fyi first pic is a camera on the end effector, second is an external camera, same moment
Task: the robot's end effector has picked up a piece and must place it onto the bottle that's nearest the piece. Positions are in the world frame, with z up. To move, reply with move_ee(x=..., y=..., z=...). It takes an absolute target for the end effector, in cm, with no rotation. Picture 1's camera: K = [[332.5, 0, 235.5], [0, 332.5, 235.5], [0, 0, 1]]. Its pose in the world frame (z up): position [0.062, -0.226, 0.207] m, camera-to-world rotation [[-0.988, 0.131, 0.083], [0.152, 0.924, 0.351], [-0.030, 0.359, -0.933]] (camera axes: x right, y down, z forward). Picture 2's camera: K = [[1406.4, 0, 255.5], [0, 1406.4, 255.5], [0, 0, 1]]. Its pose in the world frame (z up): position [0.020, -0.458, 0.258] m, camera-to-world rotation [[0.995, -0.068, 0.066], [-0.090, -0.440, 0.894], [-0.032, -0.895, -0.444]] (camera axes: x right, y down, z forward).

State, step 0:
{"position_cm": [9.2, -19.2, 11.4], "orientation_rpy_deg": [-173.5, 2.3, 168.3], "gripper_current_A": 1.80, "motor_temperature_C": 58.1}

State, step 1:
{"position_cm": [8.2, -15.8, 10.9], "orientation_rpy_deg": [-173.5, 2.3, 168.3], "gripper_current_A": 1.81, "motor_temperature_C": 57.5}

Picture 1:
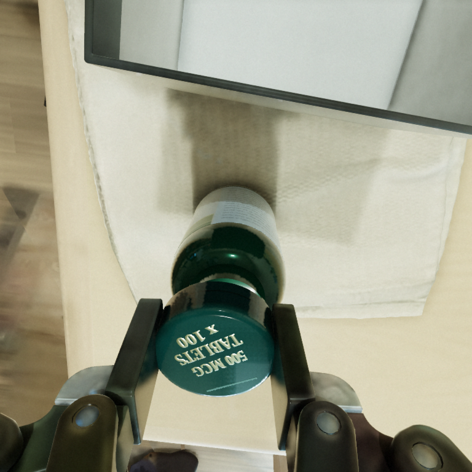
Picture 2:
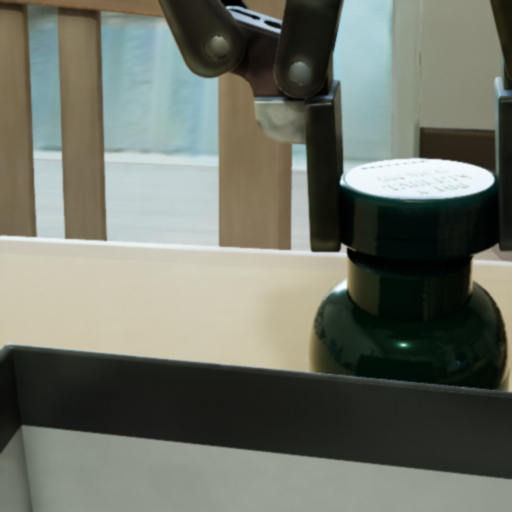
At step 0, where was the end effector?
[9.2, -19.2, 11.4]
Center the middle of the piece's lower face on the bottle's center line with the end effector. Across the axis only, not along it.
move_ee(x=8.0, y=-16.0, z=10.9)
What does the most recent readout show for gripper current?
1.81 A
